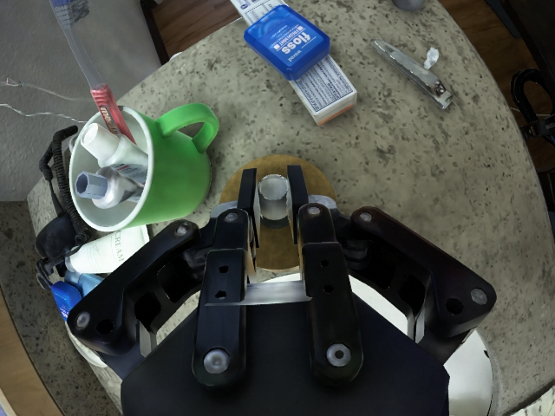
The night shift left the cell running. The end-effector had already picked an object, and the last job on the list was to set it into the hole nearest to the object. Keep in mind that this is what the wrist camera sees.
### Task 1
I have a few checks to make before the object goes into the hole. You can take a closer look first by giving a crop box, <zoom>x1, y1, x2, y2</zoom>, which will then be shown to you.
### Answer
<zoom>220, 160, 320, 260</zoom>
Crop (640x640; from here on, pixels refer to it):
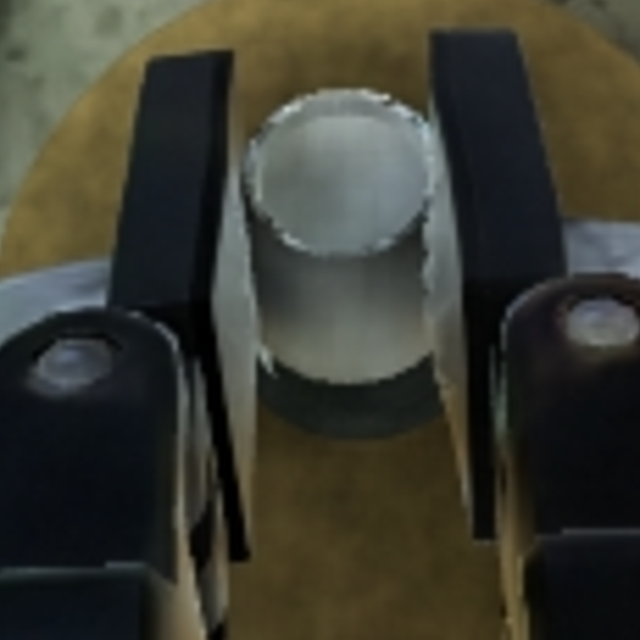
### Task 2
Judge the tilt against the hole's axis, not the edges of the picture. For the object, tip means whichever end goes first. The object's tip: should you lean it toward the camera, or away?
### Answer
away
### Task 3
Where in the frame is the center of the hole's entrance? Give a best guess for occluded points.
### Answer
(361, 308)
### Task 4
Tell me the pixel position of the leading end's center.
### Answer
(352, 288)
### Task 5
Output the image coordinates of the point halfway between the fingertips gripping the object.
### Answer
(343, 149)
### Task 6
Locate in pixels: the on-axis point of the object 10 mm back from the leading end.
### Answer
(346, 230)
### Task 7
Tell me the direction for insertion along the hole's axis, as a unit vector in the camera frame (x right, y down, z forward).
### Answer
[0.08, 0.28, 0.96]
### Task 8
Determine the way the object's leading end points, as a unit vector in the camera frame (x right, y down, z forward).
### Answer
[0.04, 0.44, 0.89]
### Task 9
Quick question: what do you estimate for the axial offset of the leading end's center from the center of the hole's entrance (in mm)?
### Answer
8.6
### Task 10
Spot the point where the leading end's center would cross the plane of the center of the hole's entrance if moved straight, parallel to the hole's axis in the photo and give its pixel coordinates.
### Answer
(361, 316)
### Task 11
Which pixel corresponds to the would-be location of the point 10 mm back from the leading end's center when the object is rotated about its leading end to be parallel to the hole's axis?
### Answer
(340, 251)
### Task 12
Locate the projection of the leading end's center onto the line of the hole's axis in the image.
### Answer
(352, 280)
